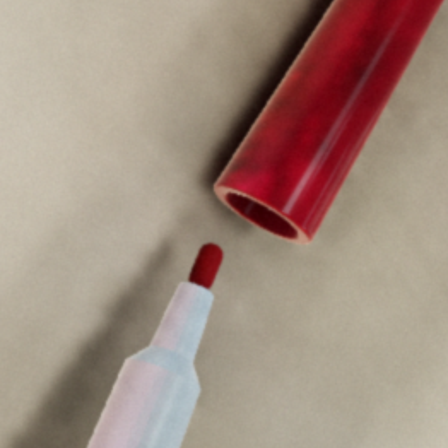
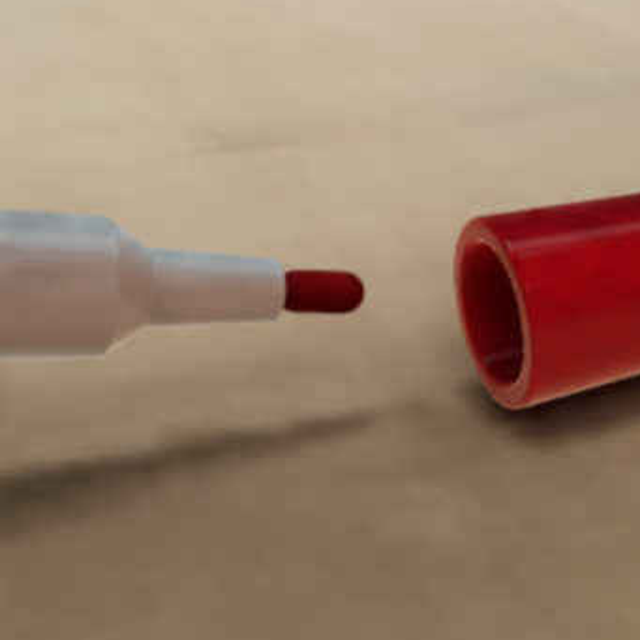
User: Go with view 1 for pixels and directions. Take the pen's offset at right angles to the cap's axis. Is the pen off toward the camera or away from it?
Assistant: toward

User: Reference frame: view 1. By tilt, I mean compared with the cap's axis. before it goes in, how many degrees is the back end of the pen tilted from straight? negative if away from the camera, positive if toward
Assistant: +10°

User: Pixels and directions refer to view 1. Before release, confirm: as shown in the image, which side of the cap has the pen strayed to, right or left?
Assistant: Left

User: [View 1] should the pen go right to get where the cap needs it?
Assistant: yes

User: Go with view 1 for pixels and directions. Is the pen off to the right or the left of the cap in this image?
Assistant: The left

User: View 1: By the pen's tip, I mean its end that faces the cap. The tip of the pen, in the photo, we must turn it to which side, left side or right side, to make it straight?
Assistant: right

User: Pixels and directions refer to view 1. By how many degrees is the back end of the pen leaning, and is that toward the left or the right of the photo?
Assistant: 9°, toward the right.
